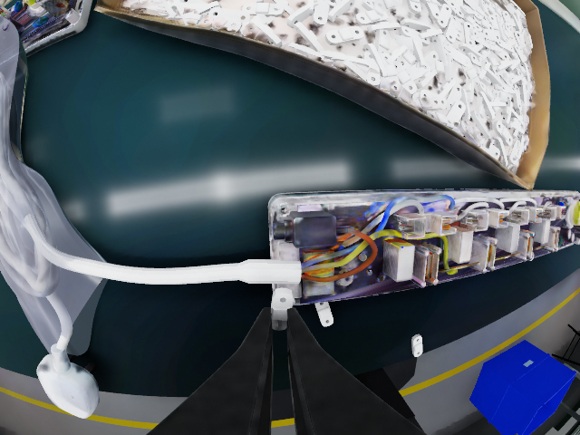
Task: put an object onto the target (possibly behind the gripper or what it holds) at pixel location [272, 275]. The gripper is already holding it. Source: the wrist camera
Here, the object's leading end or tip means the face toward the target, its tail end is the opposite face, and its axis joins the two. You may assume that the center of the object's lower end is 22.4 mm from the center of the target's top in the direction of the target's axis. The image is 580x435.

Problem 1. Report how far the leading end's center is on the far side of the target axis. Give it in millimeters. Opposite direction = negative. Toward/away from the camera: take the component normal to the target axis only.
+5.7

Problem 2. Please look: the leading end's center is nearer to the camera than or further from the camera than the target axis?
further

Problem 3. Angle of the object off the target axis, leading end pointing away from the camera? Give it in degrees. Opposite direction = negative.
-15.4

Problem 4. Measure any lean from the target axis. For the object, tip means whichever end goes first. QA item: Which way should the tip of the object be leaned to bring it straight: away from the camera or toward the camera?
The tip should be leaned 15.4° away from the camera.

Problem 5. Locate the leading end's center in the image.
(280, 307)

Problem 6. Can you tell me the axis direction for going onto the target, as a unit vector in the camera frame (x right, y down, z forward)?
[-0.13, -0.14, 0.98]

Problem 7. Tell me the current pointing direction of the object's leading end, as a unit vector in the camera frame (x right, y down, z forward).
[-0.04, -0.42, 0.91]

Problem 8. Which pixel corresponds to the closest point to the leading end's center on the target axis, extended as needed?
(276, 295)

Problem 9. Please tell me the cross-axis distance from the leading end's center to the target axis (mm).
5.7 mm

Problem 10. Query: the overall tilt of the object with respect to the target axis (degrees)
16.8 degrees
